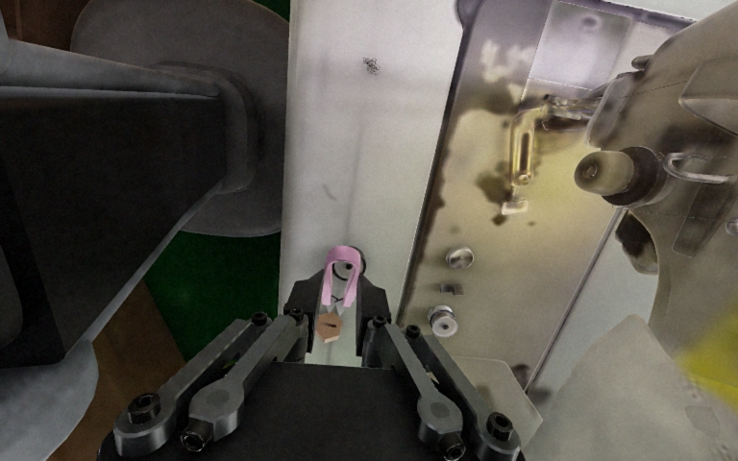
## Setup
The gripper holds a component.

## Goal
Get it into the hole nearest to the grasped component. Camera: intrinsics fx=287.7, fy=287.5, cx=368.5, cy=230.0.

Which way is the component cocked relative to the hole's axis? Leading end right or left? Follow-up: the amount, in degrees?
Right, 1 degree
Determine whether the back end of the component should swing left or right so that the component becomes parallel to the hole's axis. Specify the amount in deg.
Right, 1 degree
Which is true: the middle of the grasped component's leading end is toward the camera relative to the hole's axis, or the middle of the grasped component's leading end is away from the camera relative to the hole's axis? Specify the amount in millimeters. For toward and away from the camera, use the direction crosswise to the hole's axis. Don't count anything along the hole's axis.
Toward, 0.6 mm
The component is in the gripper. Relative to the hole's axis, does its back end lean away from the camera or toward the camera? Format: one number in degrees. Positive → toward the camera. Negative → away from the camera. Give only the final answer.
1
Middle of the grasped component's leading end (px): (334,314)
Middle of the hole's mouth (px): (329,324)
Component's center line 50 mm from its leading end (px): (338,292)
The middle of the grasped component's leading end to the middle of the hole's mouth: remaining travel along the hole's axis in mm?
Unclear from this far: about 15 to 45 mm. A closer look would help.
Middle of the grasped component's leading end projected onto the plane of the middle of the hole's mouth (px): (331,326)
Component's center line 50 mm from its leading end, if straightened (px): (340,291)
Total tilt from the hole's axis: 2 degrees
